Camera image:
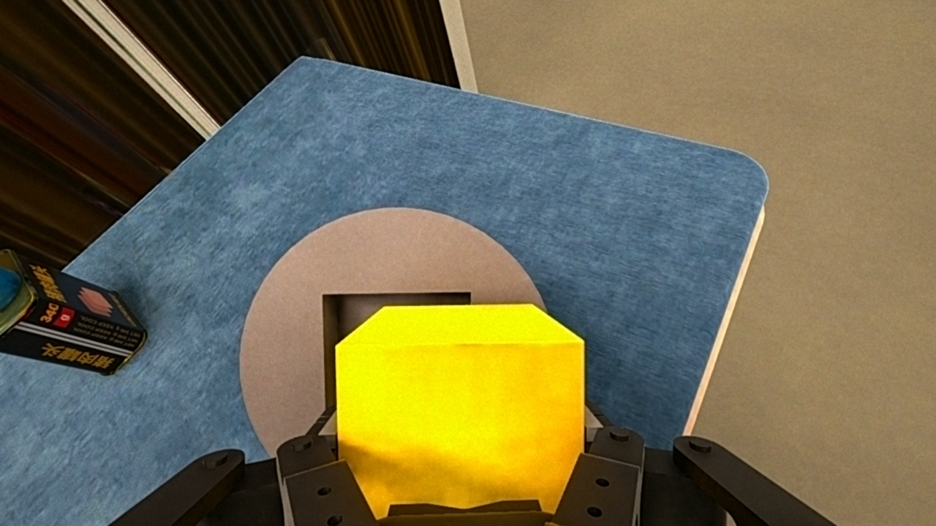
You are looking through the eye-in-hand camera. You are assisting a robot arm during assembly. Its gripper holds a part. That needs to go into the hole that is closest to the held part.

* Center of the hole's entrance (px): [398, 366]
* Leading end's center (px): [459, 378]
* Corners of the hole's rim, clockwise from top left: [322, 294], [471, 291], [473, 438], [326, 440]
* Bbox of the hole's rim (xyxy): [322, 291, 473, 440]
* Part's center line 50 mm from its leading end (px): [461, 431]
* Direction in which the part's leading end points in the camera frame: [-0.03, -0.04, 1.00]
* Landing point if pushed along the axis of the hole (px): [459, 377]
